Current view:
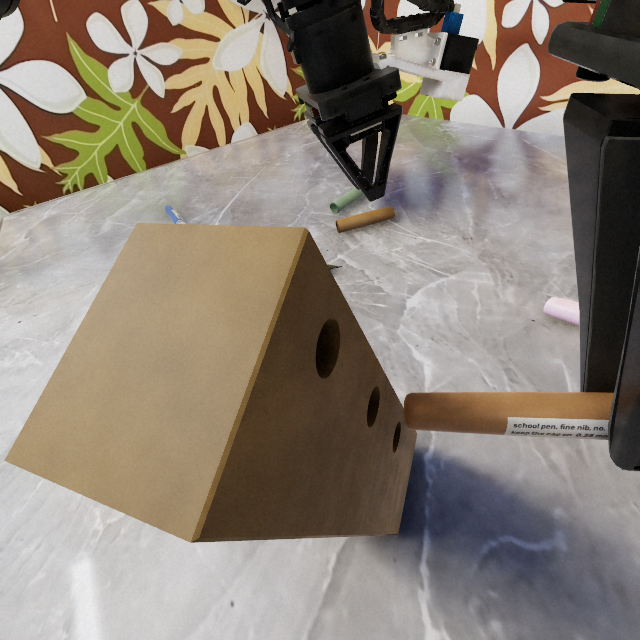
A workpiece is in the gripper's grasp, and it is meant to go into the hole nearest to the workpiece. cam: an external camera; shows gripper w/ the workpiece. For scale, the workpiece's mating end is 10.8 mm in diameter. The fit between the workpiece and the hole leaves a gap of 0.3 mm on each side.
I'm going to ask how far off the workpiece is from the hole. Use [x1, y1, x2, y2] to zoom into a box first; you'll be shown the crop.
[310, 330, 550, 570]
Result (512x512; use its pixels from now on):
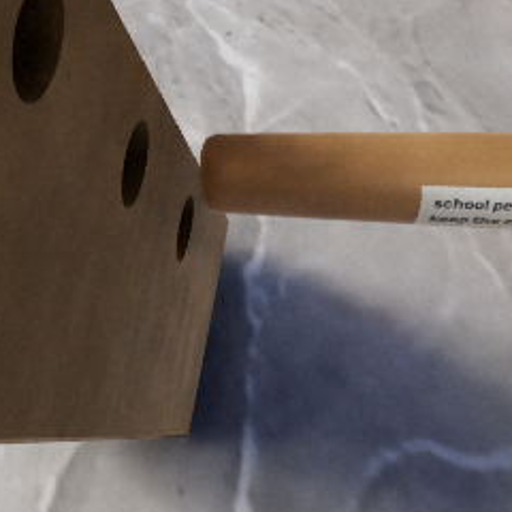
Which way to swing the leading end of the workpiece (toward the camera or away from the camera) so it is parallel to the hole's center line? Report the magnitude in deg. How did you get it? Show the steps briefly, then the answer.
If it were straight, the workpiece would be seen about 80° from end-on
It's seen about 98° from end-on
Its back end leans 98 - 80 = 18° away from the camera, so its leading end points toward the camera
Final answer: Away, 18°
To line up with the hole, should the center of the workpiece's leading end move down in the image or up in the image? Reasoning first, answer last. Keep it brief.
Leading end at [202, 172], hole at [135, 163]
Gap along the axis ≈ 8.7 mm
Pushed straight in, it lands at [135, 158]
Its miss has a component of 5.0 px up in the image
Scale that way ≈ 7.89 px/mm
Offset = 5.0 / 7.89 = 0.6 mm
Final answer: Down
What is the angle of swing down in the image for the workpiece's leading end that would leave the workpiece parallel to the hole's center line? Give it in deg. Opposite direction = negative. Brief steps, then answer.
Leading end at [202, 172]
30 mm back along its center line: [451, 179]
If it were straight, that would be at [472, 229]
The difference has a component of 47.6 px up in the image
At about 8.75 px/mm, that's 47.6 / 8.75 = 5.4 mm
Its back end leans asin(5.4 / 30) = 10° that way, so its leading end points down in the image
Final answer: -10
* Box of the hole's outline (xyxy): [121, 119, 148, 208]
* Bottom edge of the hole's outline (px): [127, 208]
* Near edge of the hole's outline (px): [124, 161]
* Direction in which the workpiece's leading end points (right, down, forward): [-1.00, -0.01, 0.08]
